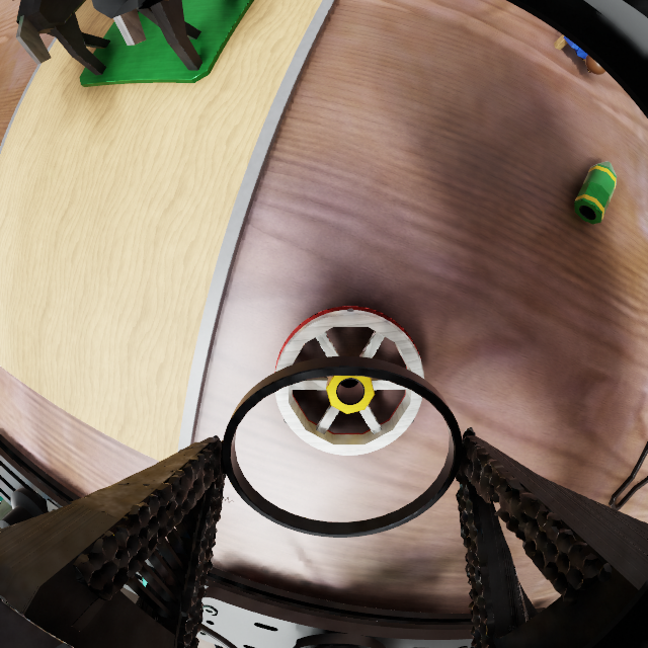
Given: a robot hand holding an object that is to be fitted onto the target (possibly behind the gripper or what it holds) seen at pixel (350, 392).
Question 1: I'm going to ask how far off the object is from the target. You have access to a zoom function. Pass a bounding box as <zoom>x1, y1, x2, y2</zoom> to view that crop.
<zoom>150, 258, 540, 648</zoom>
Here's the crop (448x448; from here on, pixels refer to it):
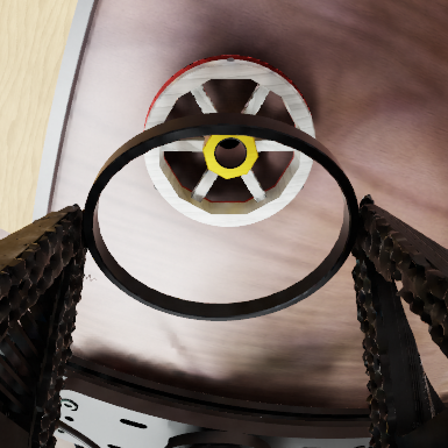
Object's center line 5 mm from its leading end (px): (221, 245)
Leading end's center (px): (221, 232)
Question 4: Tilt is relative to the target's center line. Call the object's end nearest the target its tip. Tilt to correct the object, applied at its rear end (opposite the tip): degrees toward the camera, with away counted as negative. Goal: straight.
15°
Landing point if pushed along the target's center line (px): (220, 179)
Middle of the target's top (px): (230, 153)
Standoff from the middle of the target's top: 39.8 mm
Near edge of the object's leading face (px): (211, 112)
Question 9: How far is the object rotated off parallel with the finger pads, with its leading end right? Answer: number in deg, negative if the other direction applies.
0
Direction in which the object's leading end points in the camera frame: [0.03, -0.34, 0.94]
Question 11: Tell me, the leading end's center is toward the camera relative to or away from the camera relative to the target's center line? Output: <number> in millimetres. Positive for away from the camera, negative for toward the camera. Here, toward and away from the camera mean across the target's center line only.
9.7
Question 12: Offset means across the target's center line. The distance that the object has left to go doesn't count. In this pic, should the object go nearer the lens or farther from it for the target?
Nearer
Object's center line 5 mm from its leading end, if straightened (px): (221, 241)
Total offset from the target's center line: 10.6 mm
